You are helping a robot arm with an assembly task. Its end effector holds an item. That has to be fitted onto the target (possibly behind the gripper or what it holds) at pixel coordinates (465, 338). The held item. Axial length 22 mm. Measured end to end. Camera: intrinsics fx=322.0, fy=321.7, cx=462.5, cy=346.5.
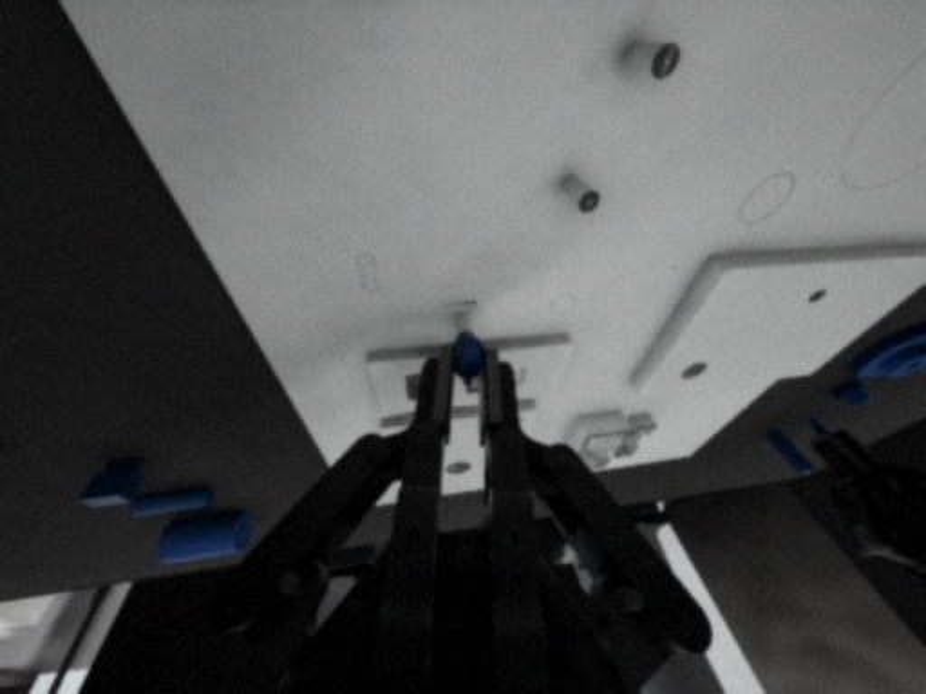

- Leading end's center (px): (468, 345)
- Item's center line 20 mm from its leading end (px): (466, 379)
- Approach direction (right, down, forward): [-0.17, -0.70, 0.69]
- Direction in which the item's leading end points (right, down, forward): [0.04, -0.76, 0.65]
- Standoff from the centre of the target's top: 5 mm
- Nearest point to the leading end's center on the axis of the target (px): (467, 344)
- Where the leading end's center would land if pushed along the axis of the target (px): (466, 338)
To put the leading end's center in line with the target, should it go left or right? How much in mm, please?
0 mm
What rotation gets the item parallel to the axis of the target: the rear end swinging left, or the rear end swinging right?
Right
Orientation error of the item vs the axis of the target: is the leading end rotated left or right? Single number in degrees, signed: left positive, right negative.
-12
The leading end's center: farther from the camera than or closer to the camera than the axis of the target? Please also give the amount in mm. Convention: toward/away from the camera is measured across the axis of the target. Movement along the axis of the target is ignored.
0 mm
